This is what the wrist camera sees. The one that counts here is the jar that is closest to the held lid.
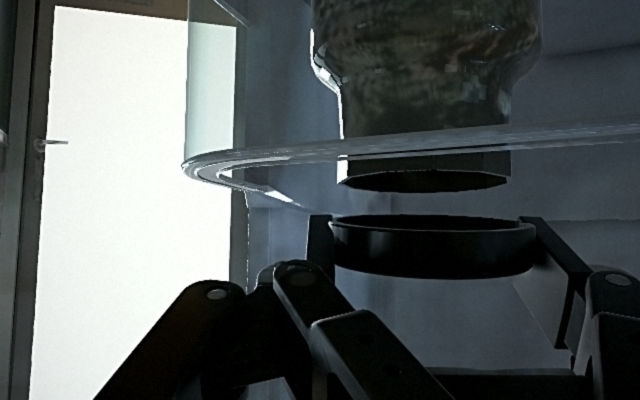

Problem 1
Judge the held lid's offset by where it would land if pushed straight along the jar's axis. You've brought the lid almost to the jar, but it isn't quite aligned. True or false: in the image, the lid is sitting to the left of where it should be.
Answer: False
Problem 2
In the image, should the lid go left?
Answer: Yes
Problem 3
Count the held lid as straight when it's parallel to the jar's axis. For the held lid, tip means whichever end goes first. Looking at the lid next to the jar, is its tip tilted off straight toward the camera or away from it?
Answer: Its tip is tilted off toward the camera.
